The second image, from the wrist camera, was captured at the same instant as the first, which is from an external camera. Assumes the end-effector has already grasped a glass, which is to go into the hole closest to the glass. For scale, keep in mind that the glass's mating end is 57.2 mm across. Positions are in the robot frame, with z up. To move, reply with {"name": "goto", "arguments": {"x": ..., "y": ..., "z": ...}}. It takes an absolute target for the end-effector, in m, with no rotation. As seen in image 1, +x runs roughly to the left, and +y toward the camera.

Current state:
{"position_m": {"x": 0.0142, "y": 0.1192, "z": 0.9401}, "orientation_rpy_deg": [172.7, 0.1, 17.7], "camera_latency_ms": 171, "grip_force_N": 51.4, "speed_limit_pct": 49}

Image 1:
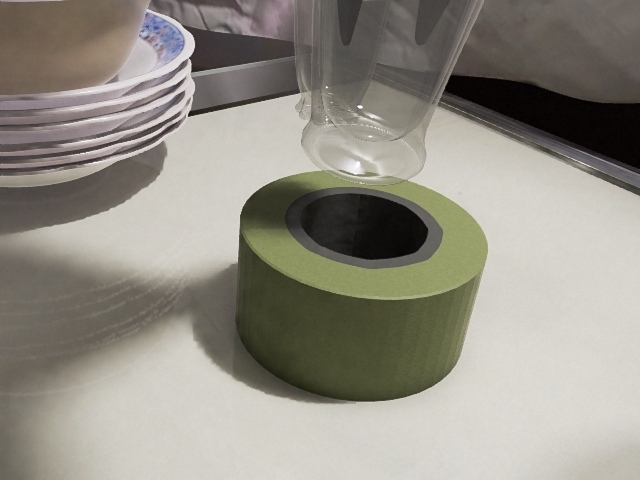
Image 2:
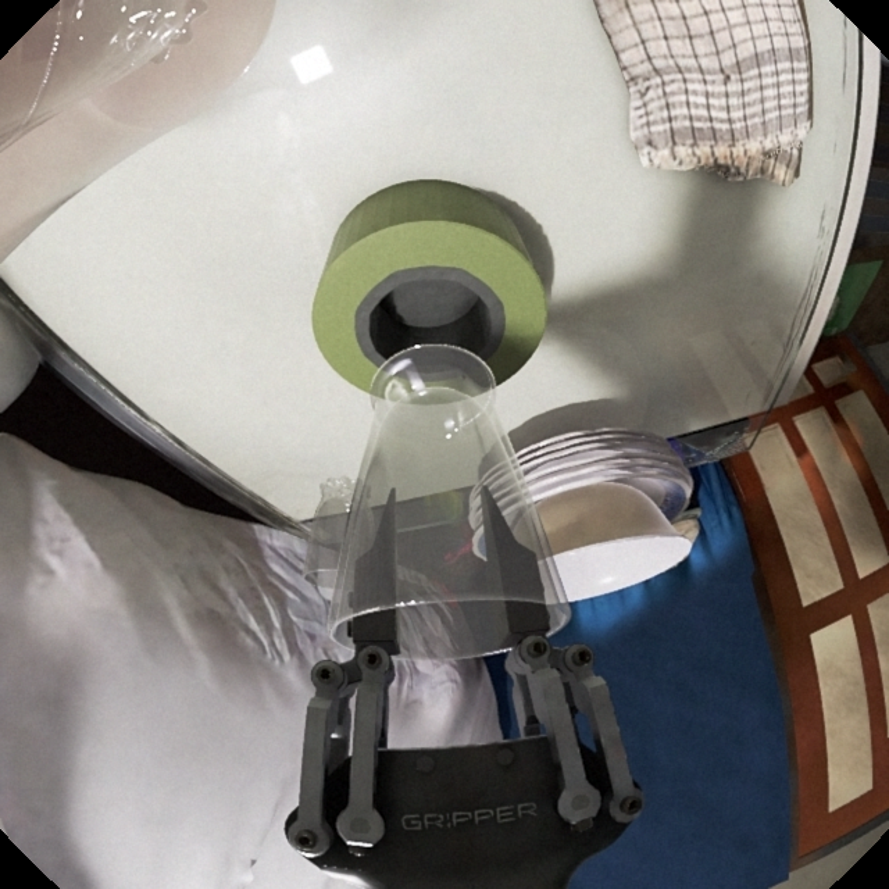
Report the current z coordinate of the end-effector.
0.9401

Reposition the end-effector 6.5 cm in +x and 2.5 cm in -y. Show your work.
Now at {"x": 0.0142, "y": 0.1192, "z": 0.9401}
Move by {"x": 0.0650, "y": -0.0250, "z": 0.0000}
x: 0.0142 + 0.0650 = 0.0792
y: 0.1192 - 0.0250 = 0.0942
z: 0.9401 + 0.0000 = 0.9401
Final answer: {"name": "goto", "arguments": {"x": 0.0792, "y": 0.0942, "z": 0.9401}}

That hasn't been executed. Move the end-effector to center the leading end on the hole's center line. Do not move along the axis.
{"name": "goto", "arguments": {"x": 0.0103, "y": 0.1300, "z": 0.9401}}
